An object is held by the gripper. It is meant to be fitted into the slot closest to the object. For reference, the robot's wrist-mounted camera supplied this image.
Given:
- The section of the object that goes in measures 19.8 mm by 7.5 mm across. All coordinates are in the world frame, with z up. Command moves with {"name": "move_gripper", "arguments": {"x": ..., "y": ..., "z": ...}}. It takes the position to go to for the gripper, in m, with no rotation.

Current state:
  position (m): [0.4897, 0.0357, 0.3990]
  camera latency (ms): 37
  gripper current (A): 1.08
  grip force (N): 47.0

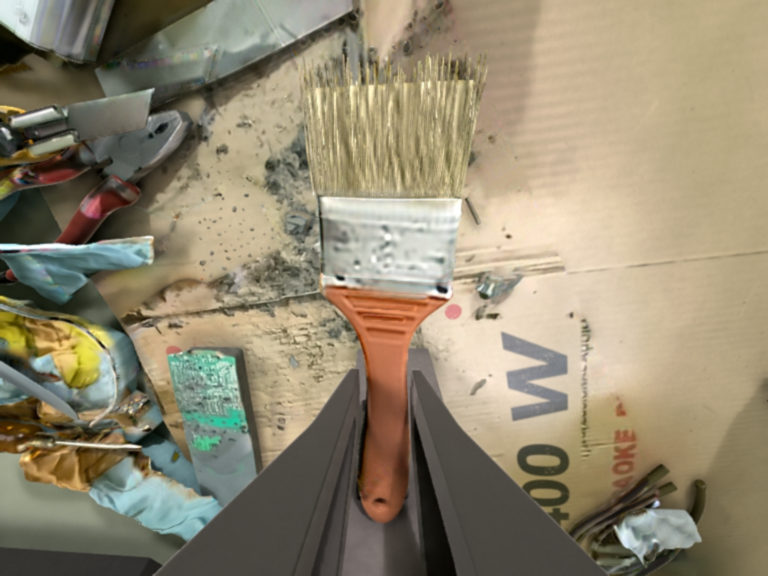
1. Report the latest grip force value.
47.0 N
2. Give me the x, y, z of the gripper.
[0.4897, 0.0357, 0.3990]
